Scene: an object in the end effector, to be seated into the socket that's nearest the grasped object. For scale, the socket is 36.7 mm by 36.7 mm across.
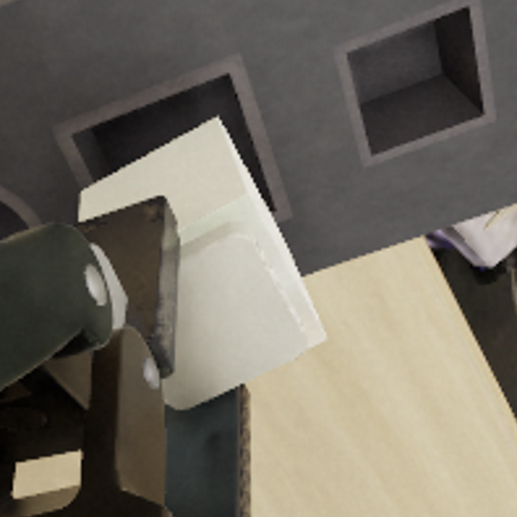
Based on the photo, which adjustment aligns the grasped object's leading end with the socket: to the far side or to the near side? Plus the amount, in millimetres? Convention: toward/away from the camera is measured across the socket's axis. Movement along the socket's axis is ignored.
0 mm
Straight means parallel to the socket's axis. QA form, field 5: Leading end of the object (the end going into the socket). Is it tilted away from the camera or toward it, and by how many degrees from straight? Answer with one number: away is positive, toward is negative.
6°
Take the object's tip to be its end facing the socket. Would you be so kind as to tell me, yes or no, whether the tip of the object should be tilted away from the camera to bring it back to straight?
No
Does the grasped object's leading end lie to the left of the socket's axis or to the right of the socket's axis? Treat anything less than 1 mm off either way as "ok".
ok
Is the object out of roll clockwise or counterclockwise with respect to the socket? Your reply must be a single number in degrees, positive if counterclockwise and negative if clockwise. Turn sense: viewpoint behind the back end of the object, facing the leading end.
8
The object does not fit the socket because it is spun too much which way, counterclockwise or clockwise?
counterclockwise
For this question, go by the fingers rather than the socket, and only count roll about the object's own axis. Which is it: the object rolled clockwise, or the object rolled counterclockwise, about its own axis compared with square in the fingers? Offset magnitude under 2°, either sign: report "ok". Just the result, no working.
Counterclockwise
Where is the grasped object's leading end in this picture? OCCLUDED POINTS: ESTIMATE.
(184, 216)
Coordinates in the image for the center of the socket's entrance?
(177, 174)
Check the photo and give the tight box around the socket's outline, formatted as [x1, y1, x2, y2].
[70, 72, 276, 262]
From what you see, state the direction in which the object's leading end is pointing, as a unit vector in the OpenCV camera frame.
[-0.05, -0.49, 0.87]
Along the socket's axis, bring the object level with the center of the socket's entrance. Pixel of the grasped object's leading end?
(176, 176)
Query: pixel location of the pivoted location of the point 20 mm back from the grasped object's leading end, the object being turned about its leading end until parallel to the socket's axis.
(194, 270)
